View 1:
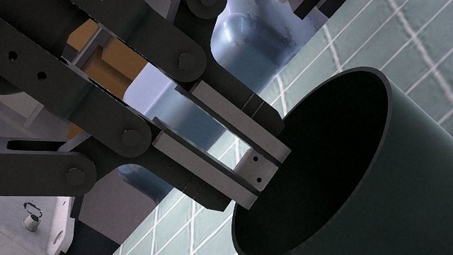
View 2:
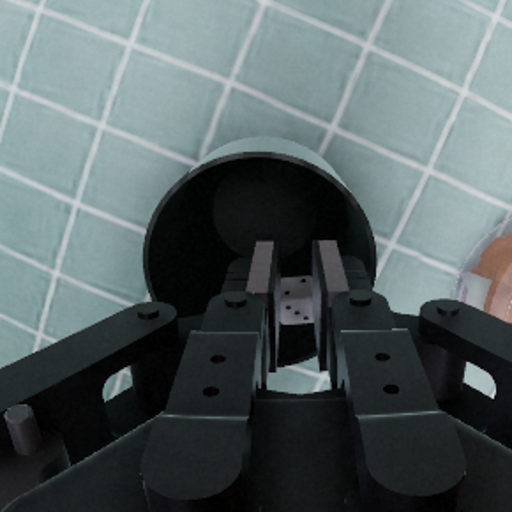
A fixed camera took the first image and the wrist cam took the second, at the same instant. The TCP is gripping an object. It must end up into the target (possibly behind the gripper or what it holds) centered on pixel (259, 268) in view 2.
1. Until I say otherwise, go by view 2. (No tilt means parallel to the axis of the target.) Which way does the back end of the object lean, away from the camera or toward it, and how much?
Away from the camera, 17 degrees.
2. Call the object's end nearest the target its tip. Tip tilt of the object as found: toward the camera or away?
As found, the tip is tilted 17° toward the camera.
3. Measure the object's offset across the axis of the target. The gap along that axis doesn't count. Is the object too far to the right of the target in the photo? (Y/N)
Y
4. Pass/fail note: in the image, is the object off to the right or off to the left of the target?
Off to the right
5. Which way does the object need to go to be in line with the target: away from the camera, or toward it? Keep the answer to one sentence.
It needs to go toward the camera.
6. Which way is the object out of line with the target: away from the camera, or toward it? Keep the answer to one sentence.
It is out of line away from the camera.
